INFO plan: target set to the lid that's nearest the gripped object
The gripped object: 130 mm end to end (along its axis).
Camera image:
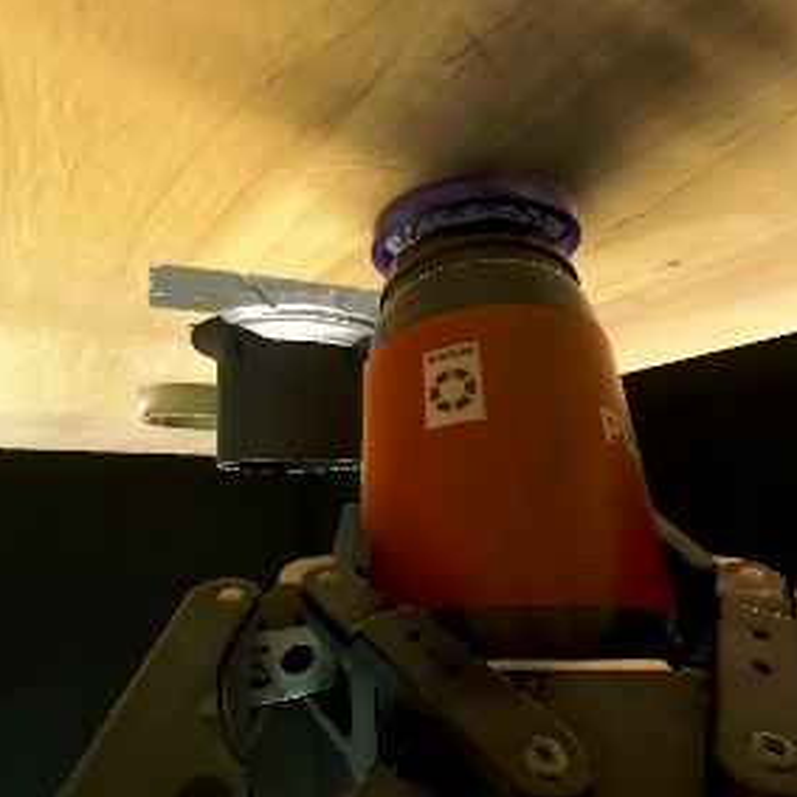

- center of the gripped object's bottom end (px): [474, 283]
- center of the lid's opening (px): [472, 253]
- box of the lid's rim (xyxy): [381, 205, 569, 287]
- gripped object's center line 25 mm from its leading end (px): [481, 348]
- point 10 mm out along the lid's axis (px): [474, 281]
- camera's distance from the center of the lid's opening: 19.6 cm
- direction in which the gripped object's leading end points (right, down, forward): [0.00, -0.88, 0.48]
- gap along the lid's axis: 10 mm
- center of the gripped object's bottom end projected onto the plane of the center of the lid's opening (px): [473, 255]
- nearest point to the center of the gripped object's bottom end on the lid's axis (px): [474, 281]

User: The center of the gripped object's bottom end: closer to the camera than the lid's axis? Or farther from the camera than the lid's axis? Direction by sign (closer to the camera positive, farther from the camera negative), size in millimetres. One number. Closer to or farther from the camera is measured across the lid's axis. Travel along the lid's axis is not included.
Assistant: -2

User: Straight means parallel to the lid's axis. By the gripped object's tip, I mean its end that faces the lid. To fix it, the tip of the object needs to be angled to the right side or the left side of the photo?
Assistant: It needs to be angled to the right side.

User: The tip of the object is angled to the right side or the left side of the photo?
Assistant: It is angled to the left side.

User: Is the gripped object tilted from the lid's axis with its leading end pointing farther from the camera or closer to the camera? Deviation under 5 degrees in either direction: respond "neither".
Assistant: farther

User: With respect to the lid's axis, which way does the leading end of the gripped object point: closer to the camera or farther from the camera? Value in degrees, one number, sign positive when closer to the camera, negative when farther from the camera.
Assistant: -17

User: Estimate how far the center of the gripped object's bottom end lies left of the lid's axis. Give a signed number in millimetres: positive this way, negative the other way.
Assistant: 0
